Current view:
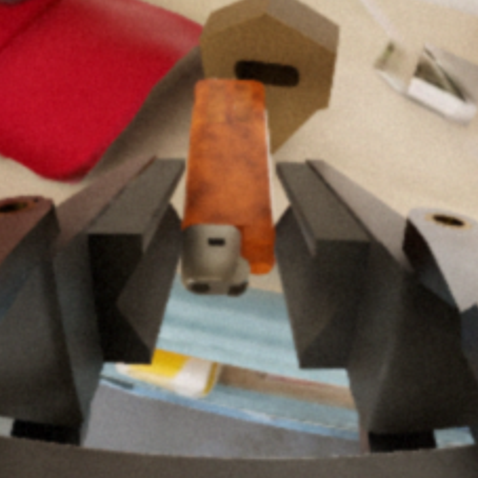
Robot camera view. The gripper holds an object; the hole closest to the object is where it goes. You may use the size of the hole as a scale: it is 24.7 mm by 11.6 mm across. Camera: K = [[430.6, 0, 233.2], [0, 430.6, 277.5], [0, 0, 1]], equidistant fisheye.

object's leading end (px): [229, 90]
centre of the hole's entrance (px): [266, 73]
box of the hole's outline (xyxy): [234, 60, 299, 87]
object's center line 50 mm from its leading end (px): [228, 200]
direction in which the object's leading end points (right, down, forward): [0.00, -0.88, 0.48]
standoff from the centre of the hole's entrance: 16 mm
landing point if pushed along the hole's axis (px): [239, 62]
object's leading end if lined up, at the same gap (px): [259, 102]
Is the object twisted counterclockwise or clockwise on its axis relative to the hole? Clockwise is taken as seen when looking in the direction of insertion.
clockwise
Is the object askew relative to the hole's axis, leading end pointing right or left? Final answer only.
left
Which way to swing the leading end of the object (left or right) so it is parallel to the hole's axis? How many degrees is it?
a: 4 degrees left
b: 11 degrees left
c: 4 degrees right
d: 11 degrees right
d
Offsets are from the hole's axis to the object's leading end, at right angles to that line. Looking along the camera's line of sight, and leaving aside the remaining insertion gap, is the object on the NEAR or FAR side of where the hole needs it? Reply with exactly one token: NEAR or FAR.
NEAR
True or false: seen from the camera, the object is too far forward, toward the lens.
True
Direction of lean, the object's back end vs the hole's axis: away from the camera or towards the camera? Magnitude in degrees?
towards, 10 degrees
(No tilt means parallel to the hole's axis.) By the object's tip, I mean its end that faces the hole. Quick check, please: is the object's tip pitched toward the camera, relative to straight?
No
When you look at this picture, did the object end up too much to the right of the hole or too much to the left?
left
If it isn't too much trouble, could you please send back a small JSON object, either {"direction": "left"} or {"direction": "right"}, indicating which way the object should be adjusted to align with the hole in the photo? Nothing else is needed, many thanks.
{"direction": "right"}
